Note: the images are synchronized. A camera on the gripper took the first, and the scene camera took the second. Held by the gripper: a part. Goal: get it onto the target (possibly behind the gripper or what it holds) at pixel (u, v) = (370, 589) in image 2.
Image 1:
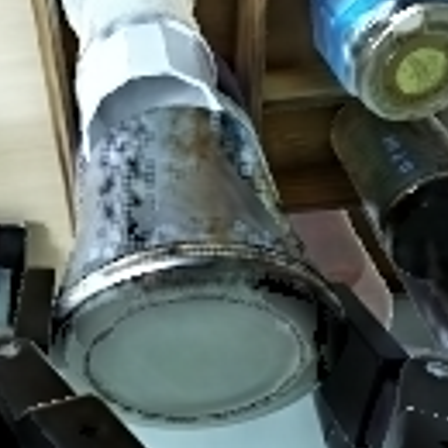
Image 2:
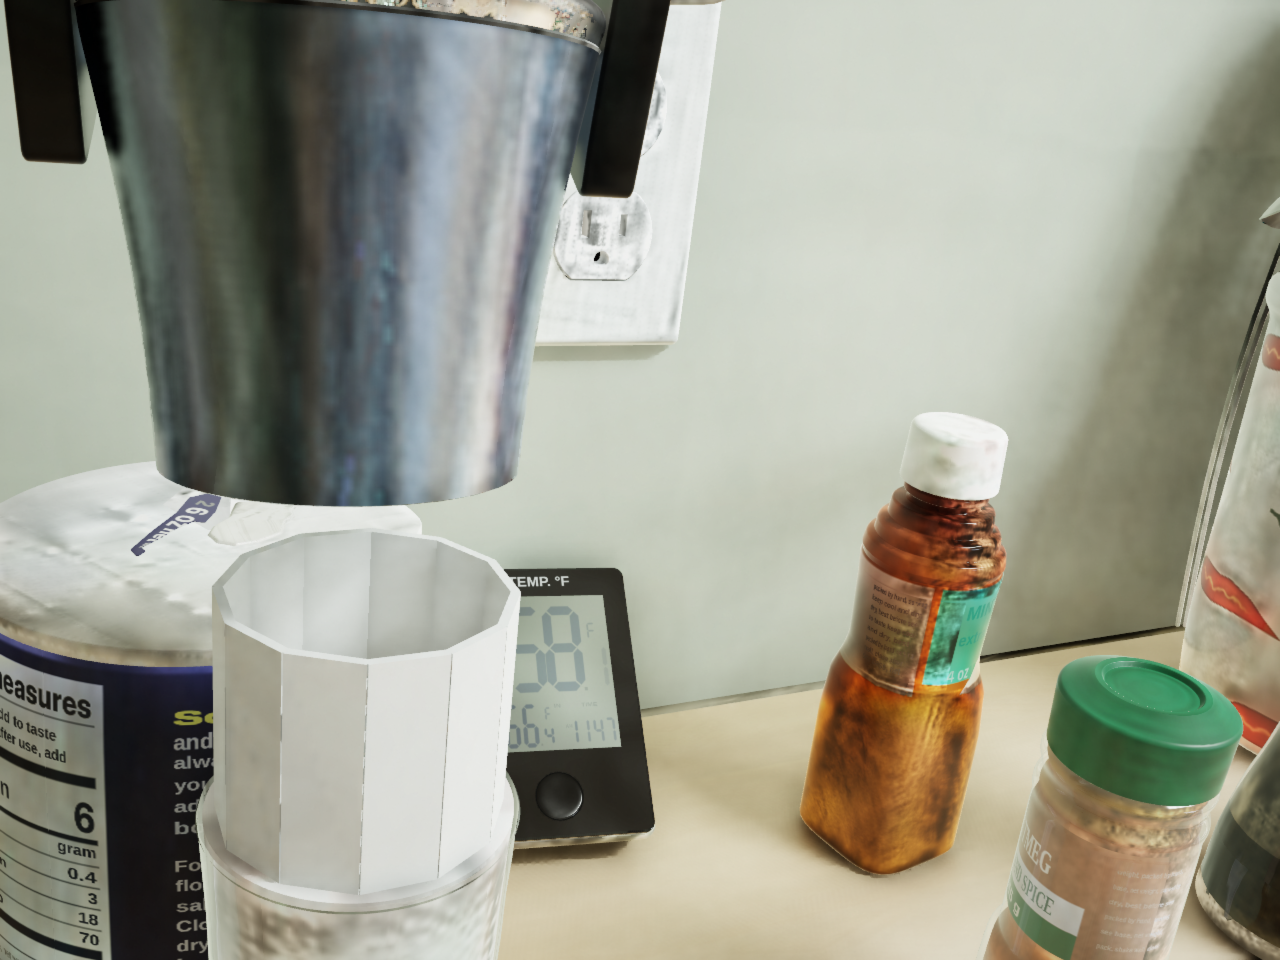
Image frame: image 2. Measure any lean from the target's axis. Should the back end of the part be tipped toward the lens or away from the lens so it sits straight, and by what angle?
Toward the lens, 9°
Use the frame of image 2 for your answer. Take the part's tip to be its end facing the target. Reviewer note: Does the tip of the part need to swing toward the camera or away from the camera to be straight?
The tip needs to swing 9° away from the camera.
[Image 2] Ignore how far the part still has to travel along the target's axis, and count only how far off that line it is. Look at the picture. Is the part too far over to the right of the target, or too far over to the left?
left
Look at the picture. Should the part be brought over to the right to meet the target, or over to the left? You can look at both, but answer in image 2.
right
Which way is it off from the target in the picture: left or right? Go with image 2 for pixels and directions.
Left
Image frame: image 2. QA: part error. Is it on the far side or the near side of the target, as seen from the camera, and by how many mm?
Far side, 2.4 mm
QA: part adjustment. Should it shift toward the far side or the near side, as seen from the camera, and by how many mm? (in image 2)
Near side, 2.4 mm
